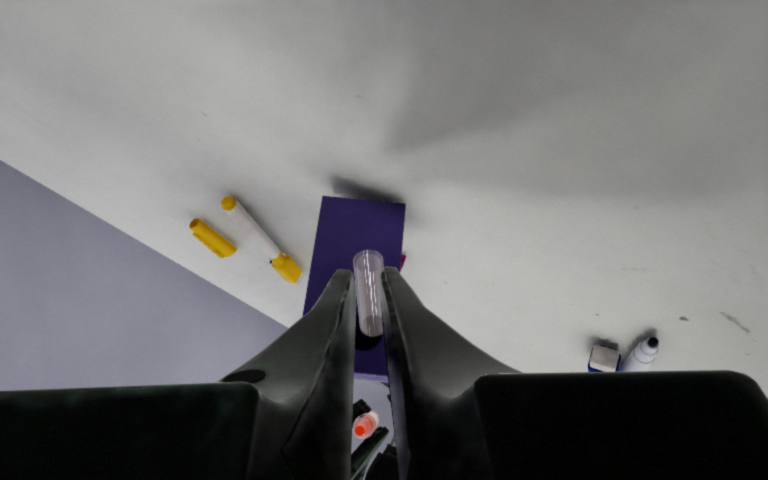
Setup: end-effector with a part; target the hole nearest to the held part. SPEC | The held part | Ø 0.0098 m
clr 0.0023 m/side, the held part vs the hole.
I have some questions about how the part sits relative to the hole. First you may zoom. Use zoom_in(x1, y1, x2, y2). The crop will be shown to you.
zoom_in(310, 260, 440, 390)
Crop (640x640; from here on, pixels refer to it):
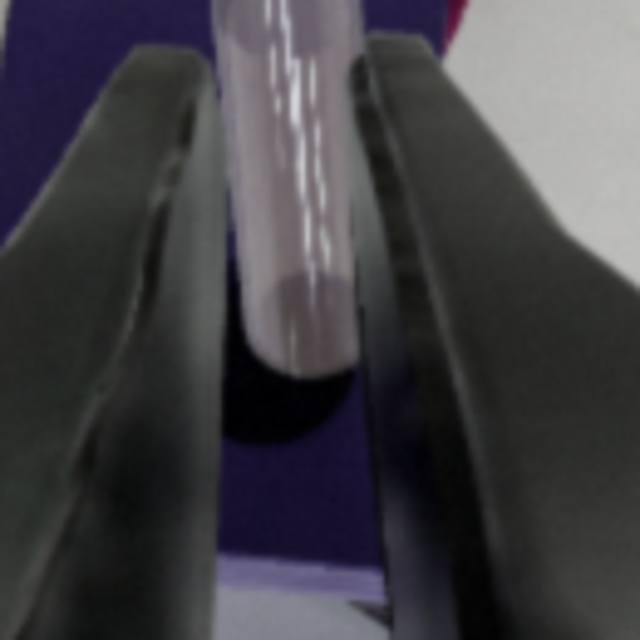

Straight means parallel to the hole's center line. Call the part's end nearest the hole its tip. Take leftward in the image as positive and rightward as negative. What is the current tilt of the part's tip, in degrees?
-3°

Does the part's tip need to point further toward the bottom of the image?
No

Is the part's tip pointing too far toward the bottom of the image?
Yes
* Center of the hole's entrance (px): (263, 347)
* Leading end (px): (312, 319)
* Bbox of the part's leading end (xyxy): [245, 264, 379, 377]
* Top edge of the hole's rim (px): (265, 253)
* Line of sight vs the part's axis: 34°
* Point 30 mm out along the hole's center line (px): (254, 247)
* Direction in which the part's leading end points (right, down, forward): [0.03, 0.70, 0.71]

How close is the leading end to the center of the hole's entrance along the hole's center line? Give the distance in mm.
Unclear when looking along the axis: probably 1 to 20 mm. A side view would help.
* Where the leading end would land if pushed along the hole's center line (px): (312, 335)
